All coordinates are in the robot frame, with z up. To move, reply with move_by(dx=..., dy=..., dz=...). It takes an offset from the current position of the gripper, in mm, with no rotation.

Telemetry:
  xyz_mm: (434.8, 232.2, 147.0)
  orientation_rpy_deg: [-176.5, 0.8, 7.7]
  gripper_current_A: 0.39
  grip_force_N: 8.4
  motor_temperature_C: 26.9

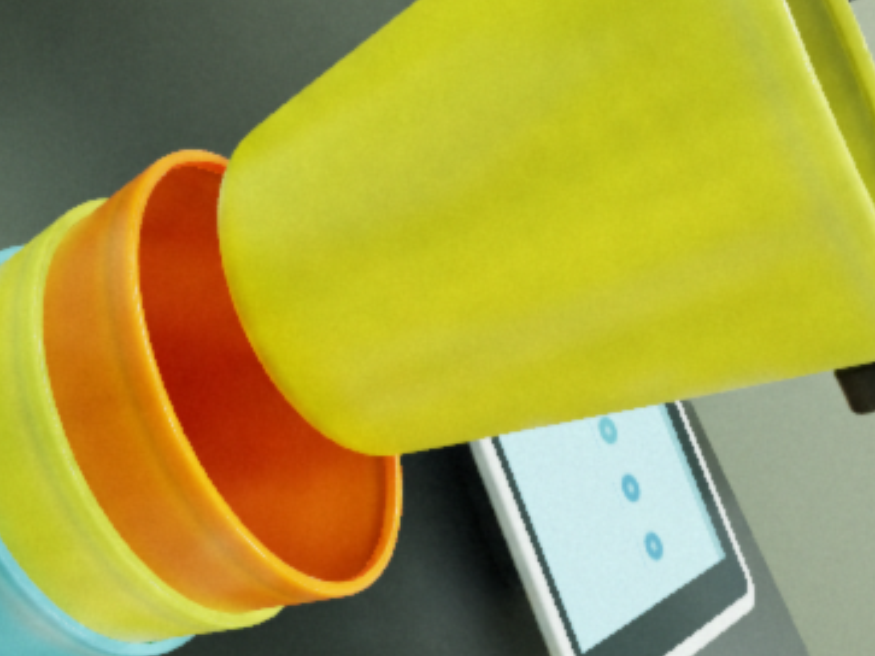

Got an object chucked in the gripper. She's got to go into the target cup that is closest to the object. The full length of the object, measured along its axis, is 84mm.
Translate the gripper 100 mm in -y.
move_by(dx=0.0, dy=-100.0, dz=0.0)

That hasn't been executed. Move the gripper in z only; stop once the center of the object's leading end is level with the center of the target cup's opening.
move_by(dx=0.0, dy=0.0, dz=-7.7)

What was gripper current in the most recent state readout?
0.39 A
